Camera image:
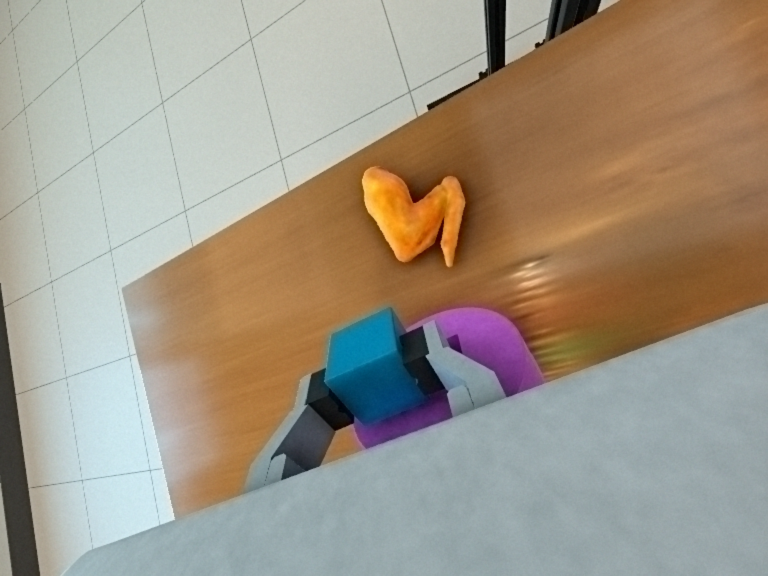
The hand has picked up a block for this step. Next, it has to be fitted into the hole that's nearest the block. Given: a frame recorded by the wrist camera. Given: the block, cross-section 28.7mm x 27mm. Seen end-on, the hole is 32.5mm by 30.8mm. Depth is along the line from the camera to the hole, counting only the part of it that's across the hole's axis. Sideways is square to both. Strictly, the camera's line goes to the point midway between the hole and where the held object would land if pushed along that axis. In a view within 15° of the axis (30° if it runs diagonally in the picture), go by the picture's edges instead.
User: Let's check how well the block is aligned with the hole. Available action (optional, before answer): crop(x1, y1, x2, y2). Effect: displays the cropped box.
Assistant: crop(260, 300, 470, 510)
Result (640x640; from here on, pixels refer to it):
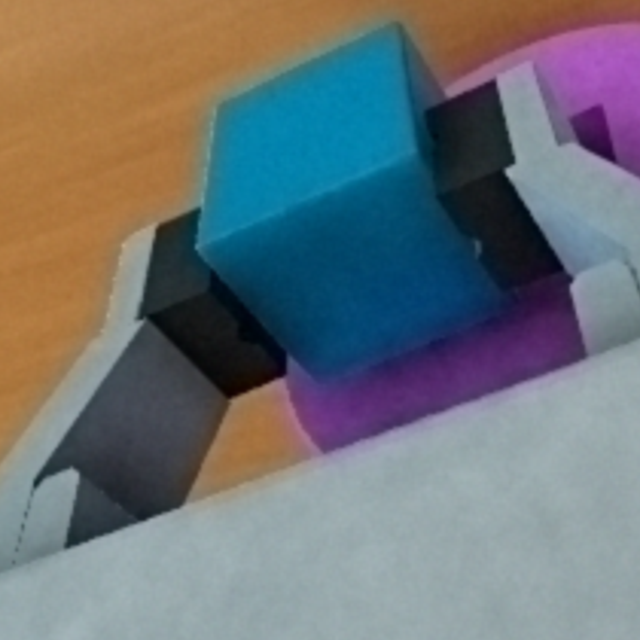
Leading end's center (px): (408, 267)
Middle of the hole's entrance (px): (513, 216)
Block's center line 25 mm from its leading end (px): (318, 144)
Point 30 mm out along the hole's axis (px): (399, 63)
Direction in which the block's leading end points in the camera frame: [0.46, 0.76, 0.46]
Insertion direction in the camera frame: [0.54, 0.75, 0.37]
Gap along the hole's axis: 5.0 mm
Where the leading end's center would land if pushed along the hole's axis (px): (427, 290)

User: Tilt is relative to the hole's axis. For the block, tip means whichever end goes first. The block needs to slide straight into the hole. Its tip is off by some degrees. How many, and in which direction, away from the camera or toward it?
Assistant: 6 degrees, away from the camera.

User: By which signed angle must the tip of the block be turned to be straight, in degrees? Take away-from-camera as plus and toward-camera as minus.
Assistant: -6°

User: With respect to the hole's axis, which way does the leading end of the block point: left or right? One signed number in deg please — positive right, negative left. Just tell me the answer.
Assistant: -3

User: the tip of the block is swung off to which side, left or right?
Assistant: left

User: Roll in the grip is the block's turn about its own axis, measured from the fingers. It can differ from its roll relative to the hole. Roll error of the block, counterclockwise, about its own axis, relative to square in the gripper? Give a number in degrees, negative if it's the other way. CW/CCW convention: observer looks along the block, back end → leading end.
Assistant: 1

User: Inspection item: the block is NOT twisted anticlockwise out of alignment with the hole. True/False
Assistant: False

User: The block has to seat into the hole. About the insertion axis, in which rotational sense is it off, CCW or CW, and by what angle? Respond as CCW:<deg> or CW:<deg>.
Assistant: CCW:6

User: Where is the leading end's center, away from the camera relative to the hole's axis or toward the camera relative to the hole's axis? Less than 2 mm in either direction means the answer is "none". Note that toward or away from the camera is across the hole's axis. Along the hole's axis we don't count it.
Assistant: none

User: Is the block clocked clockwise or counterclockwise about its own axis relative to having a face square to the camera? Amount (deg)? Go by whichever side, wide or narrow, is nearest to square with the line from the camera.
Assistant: Clockwise, 22 degrees
